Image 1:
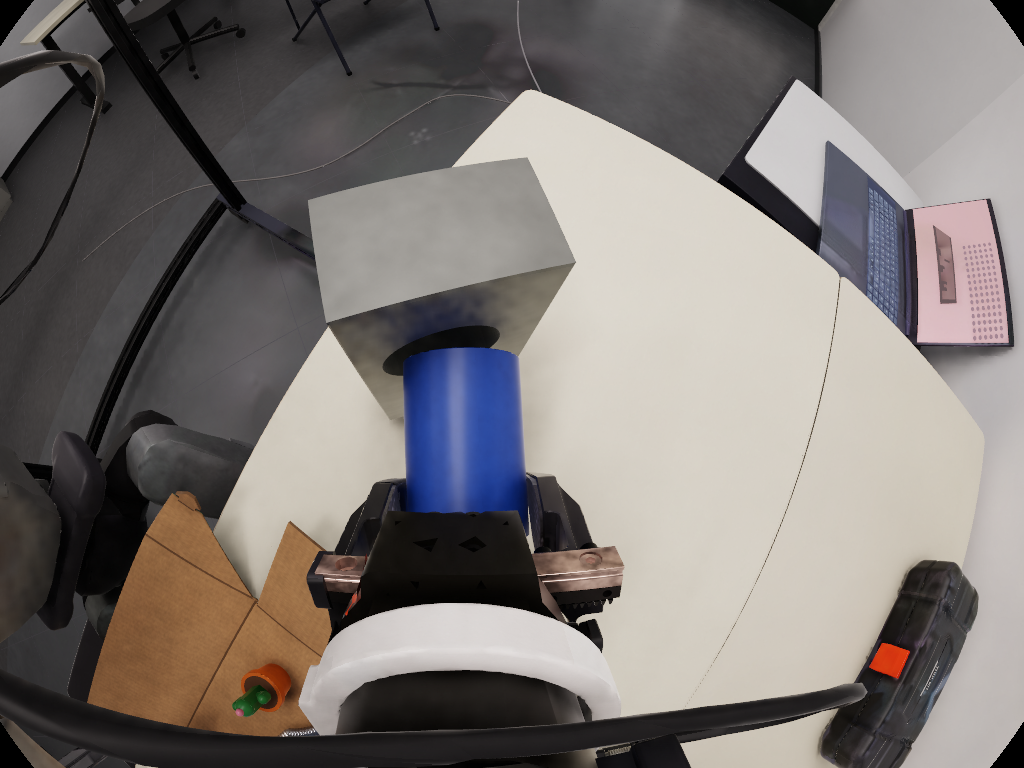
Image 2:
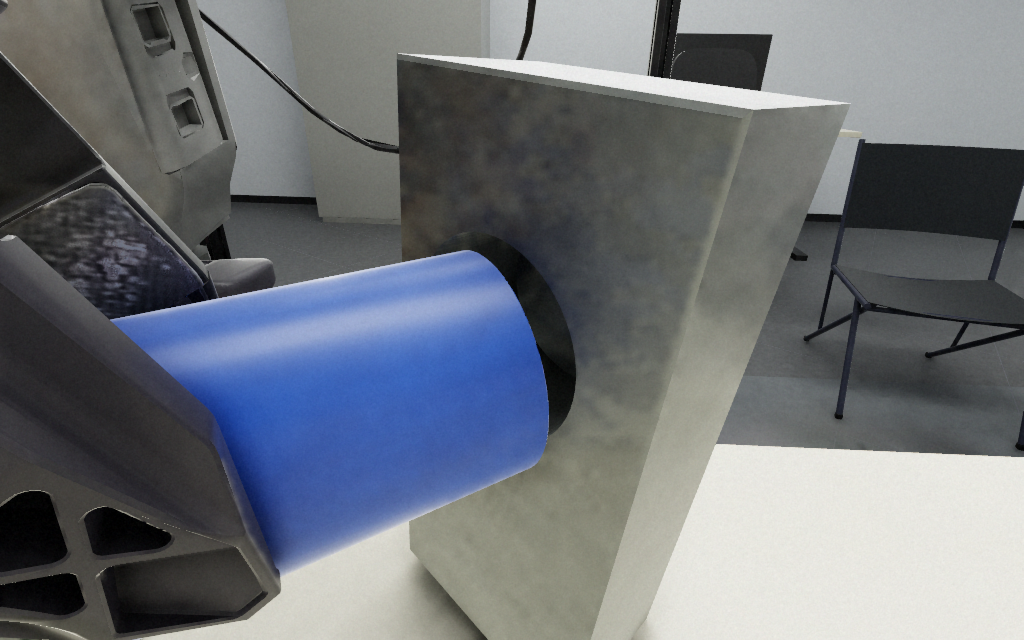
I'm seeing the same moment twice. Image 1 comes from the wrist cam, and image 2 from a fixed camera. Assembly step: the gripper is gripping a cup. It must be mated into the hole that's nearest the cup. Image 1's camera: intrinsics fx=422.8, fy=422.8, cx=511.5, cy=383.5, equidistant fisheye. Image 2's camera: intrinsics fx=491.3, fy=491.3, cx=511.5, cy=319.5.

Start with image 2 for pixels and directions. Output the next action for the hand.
Swing the cup's rear end 7° toward the bottom of the picture and 14° nearer to the camera, pivoting on its leading end. Move the cup 4.0 mm toward the top of the picture and 5.6 mm further from the camera. Then slide it straight in.
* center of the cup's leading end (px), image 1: [461, 362]
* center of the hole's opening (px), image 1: [441, 352]
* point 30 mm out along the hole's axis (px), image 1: [462, 418]
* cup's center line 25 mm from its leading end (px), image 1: [463, 420]
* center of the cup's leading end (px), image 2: [487, 360]
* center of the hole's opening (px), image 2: [489, 340]
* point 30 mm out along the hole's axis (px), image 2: [380, 389]
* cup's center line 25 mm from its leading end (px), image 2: [378, 394]
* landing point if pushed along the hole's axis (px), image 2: [508, 350]
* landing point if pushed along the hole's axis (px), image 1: [456, 348]
